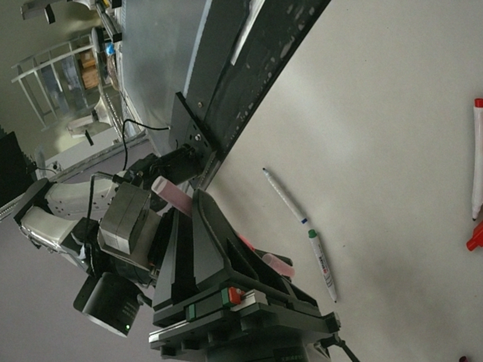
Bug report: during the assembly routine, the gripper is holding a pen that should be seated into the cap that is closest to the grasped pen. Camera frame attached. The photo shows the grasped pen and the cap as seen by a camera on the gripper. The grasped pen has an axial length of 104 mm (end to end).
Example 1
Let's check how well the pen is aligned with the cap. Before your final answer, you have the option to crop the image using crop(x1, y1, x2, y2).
crop(210, 200, 310, 300)
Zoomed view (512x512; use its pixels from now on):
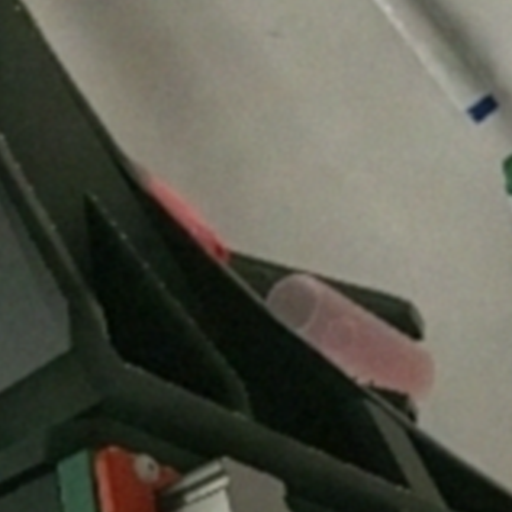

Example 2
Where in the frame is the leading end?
(224, 261)

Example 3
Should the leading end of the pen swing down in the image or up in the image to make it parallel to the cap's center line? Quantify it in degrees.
Hard to tell from this view: somewhere between 11 deg up and 22 deg down. I'd look again from closer, or from another side.

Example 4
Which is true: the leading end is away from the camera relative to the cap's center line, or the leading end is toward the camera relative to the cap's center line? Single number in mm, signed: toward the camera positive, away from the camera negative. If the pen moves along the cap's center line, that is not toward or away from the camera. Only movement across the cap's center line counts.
-5.9

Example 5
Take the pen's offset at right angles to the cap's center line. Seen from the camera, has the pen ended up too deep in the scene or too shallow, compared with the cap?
Too deep

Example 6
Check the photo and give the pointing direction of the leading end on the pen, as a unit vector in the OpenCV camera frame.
[0.64, 0.58, 0.51]

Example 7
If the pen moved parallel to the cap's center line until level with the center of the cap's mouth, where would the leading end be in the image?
(271, 292)

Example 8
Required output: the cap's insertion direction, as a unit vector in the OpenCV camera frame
[0.63, 0.58, 0.51]

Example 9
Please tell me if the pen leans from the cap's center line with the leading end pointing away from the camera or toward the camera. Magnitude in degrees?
Unclear from this view: somewhere between 27 deg toward and 6 deg away. I'd look again from closer, or from another side.

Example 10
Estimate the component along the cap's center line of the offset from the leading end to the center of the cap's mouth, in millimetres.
14.1 mm

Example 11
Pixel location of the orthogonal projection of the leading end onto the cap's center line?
(244, 275)

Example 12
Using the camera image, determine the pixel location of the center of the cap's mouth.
(291, 305)

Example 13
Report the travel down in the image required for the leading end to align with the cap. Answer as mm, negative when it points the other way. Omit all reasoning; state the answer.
0.2
